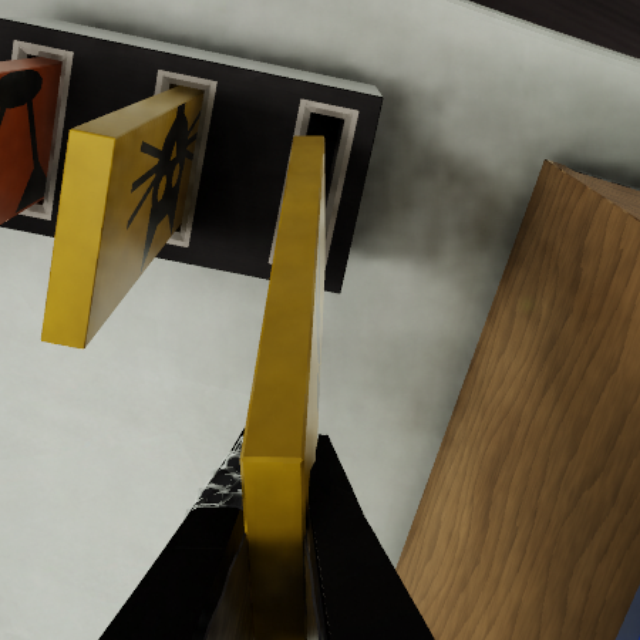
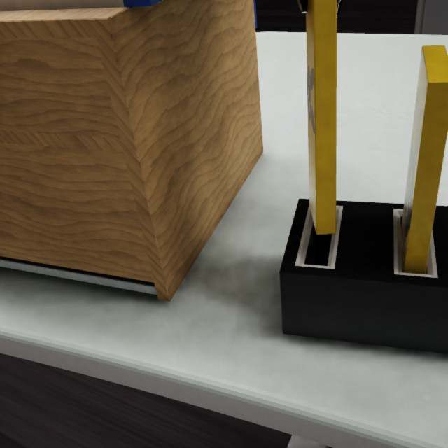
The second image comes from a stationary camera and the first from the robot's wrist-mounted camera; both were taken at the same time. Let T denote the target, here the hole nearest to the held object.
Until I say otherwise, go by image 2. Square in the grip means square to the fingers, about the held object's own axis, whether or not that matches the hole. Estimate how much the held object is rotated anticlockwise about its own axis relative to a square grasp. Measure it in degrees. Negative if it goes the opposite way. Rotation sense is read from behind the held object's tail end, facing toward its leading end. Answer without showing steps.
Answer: 0

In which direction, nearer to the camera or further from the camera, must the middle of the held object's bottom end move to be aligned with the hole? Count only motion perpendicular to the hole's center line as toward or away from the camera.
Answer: Nearer

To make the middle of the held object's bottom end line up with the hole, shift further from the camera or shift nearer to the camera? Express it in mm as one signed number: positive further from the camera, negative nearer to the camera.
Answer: -2.0

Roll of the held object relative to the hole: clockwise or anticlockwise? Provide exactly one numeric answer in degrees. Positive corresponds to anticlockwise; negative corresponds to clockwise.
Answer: 11

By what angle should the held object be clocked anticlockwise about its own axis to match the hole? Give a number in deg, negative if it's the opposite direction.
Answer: -11

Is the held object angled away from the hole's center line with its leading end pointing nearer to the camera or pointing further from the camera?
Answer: Nearer

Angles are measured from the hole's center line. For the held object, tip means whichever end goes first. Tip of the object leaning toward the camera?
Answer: Yes
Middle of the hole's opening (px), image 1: (312, 188)
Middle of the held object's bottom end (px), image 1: (309, 202)
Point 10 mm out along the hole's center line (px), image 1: (311, 198)
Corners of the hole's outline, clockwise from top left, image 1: (306, 107), (350, 116), (318, 266), (276, 257)
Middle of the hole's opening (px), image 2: (320, 233)
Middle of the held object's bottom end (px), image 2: (321, 217)
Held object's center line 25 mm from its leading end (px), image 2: (321, 154)
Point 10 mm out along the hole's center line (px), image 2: (320, 212)
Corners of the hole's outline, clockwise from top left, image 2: (312, 206), (338, 208), (329, 265), (300, 262)
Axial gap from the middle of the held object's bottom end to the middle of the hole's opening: 6.1 mm
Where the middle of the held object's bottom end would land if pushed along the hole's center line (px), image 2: (321, 230)
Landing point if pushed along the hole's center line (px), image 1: (310, 196)

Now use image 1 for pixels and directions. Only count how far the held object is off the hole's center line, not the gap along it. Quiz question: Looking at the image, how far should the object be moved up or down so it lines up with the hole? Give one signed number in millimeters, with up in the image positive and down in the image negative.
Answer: +1.9 mm

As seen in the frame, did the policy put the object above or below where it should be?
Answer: Below
